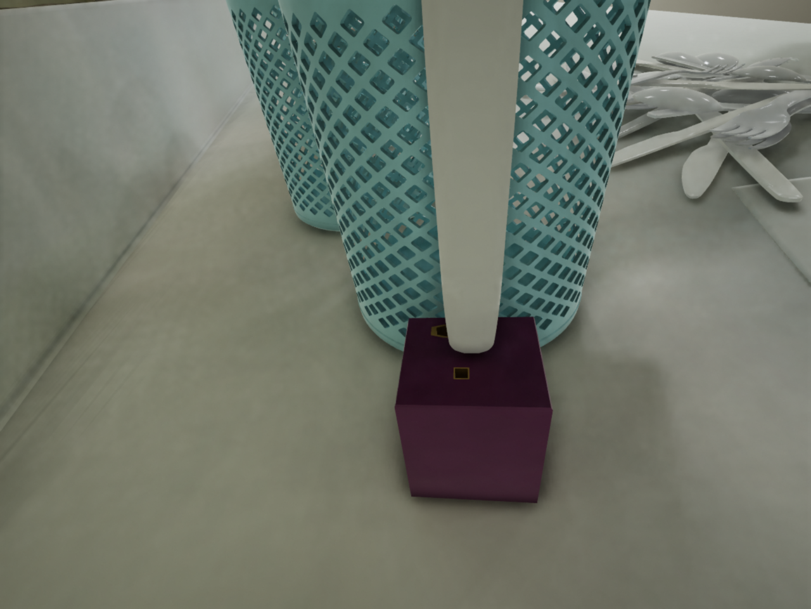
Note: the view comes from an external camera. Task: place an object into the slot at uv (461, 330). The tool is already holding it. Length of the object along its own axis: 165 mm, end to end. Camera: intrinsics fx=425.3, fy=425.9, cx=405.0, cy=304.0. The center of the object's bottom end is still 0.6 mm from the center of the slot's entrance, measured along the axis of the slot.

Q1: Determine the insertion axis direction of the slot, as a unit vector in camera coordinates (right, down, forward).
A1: [0.10, 0.78, 0.61]
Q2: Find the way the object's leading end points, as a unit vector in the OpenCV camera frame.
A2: [0.10, 0.79, 0.60]
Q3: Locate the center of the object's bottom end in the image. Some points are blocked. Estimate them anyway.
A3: (471, 350)
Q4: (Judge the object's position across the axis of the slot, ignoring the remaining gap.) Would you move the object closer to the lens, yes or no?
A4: No
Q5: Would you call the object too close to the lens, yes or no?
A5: Yes
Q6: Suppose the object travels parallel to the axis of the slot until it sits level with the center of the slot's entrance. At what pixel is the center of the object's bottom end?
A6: (471, 352)
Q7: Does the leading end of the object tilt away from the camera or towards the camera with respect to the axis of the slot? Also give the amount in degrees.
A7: 1 degree towards
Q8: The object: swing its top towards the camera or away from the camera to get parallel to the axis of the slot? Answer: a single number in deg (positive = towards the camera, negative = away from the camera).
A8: 1
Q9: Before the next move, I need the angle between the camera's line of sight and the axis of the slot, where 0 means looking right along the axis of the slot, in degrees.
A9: 48
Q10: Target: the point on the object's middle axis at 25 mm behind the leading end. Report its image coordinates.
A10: (470, 247)
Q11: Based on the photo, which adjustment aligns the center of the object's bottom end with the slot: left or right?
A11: left
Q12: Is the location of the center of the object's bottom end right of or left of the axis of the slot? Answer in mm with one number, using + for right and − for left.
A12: 2.0
